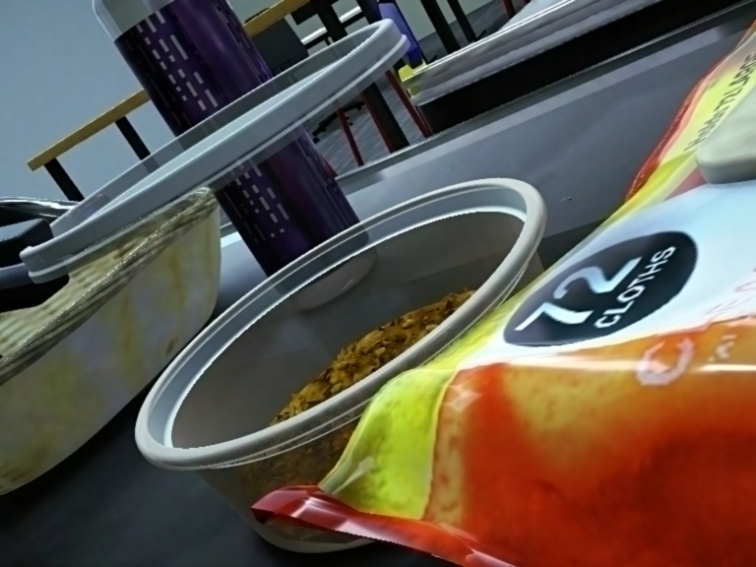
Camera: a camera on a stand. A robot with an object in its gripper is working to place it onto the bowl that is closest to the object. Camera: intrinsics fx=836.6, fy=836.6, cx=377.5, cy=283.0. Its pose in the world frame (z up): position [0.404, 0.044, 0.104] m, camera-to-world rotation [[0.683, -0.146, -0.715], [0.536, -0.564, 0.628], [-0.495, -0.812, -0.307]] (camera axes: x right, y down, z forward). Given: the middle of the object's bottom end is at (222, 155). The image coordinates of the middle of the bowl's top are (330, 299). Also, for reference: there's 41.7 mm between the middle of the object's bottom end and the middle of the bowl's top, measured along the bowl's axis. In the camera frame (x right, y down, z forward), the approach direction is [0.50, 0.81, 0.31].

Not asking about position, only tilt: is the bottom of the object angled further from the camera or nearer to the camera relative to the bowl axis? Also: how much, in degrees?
0°
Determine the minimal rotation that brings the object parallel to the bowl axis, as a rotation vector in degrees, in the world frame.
[-1, 0, 0]
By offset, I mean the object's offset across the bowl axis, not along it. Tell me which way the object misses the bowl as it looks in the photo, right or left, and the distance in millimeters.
Left, 3.5 millimeters
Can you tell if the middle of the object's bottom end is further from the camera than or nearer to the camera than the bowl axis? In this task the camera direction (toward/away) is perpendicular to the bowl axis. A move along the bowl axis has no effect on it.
further
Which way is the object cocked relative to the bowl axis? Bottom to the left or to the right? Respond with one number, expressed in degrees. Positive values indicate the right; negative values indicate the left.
1
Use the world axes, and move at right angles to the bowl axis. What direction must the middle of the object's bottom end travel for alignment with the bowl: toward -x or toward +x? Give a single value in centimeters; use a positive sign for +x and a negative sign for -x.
3.21
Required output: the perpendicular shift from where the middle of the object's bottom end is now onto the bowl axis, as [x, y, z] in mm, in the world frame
[32.1, -20.0, 0.0]
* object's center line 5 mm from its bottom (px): (212, 140)
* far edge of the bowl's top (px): (299, 255)
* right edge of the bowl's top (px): (521, 177)
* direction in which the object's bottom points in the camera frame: [0.50, 0.81, 0.31]
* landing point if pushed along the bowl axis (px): (299, 275)
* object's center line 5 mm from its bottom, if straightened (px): (212, 140)
